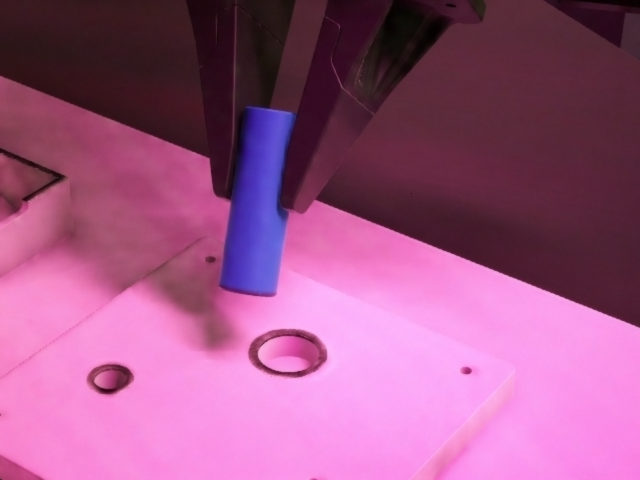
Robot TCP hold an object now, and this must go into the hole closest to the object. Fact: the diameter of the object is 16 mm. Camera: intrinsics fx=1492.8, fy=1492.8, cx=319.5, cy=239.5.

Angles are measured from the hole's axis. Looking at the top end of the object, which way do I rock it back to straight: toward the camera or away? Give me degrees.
Toward the camera, 30°
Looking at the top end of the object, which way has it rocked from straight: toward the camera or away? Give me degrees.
Away from the camera, 30°
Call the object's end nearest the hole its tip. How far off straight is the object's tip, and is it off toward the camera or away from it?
30°, toward the camera
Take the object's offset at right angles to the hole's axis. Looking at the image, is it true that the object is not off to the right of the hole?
Yes
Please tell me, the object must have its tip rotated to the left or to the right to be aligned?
To the right.
